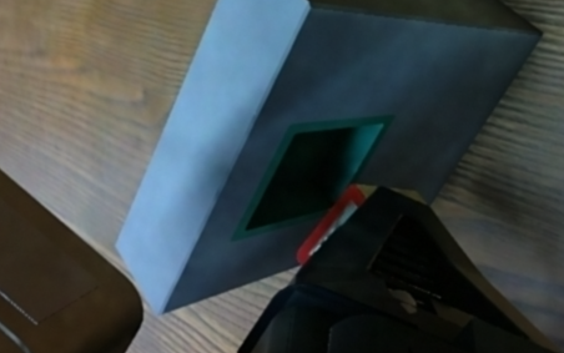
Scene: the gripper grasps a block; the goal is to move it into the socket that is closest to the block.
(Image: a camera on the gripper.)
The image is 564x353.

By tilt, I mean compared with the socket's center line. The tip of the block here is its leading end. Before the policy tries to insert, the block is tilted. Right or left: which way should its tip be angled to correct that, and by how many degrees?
Left, 6 degrees
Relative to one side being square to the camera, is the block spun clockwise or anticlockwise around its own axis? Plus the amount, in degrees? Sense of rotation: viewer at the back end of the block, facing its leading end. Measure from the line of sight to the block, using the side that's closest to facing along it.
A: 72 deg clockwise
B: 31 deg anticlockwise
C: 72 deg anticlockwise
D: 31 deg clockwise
B
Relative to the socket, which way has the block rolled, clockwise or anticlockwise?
Clockwise
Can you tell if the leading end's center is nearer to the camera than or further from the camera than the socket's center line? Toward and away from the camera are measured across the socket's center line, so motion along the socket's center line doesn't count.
Further
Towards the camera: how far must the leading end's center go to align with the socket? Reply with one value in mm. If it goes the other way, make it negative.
16.5
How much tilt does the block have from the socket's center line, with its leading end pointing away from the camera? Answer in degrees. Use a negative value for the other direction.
6
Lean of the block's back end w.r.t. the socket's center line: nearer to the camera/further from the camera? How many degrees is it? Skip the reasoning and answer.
6 deg nearer
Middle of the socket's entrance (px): (317, 174)
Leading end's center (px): (357, 219)
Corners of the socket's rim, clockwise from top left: (295, 133), (384, 123), (335, 207), (244, 231)
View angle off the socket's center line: 62 deg
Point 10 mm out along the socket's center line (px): (337, 198)
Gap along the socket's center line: 12.1 mm
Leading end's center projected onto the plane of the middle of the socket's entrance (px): (334, 192)
